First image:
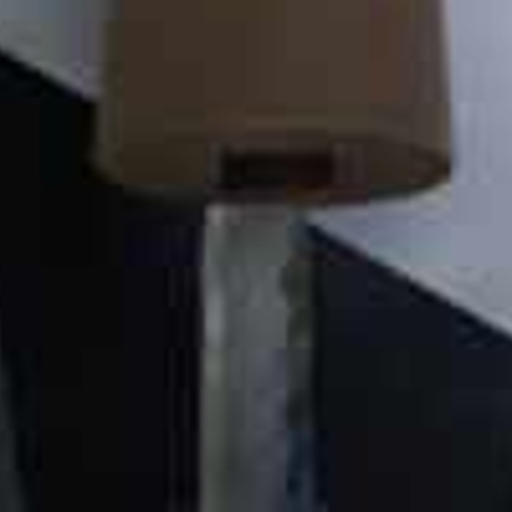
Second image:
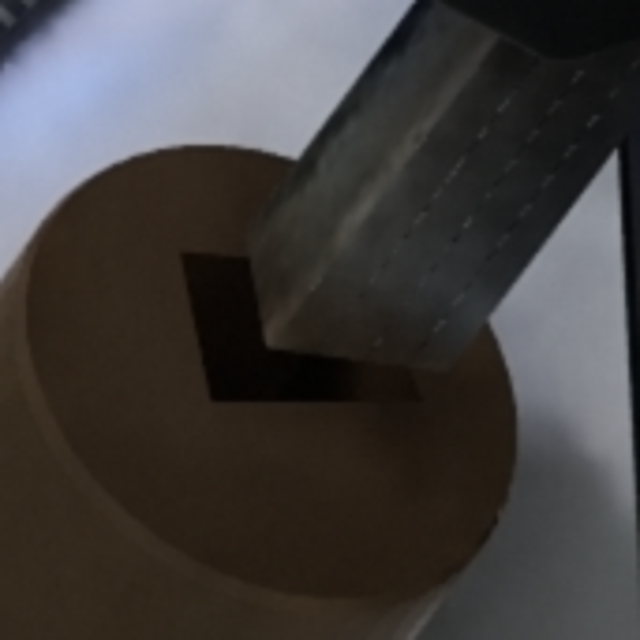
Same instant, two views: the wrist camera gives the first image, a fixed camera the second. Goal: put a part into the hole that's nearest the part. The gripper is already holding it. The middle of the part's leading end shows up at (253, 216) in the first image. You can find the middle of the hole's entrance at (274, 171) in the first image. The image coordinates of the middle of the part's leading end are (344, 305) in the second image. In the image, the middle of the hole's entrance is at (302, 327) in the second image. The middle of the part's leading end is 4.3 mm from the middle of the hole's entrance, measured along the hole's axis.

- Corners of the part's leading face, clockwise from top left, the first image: (206, 201), (307, 203), (297, 230), (203, 228)
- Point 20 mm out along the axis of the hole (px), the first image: (276, 395)
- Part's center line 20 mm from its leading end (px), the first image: (253, 447)
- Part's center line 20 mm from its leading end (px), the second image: (516, 74)
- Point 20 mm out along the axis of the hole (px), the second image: (467, 103)
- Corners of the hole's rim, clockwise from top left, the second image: (179, 251), (374, 269), (422, 401), (207, 404)
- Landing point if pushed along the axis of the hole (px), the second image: (308, 354)
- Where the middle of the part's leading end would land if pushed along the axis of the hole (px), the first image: (253, 171)

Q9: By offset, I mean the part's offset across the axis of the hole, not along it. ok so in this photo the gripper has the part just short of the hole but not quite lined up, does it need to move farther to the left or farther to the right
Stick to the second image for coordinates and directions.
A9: farther to the left

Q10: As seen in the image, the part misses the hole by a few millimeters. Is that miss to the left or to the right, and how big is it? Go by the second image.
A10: To the right, 1.4 mm

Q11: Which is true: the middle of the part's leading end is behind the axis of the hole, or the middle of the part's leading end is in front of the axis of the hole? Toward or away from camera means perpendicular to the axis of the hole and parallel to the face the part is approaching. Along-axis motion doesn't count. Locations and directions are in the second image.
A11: In front

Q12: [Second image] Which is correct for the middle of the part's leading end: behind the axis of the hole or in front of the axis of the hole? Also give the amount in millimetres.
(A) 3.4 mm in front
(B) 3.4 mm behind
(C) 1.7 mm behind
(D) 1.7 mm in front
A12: D

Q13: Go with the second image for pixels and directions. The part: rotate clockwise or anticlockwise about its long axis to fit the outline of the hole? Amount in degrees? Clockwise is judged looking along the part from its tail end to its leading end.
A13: Anticlockwise, 4°

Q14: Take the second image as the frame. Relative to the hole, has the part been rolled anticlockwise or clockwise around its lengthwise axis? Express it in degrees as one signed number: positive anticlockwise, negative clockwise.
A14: -4

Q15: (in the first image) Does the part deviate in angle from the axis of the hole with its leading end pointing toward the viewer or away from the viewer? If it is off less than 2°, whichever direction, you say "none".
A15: none
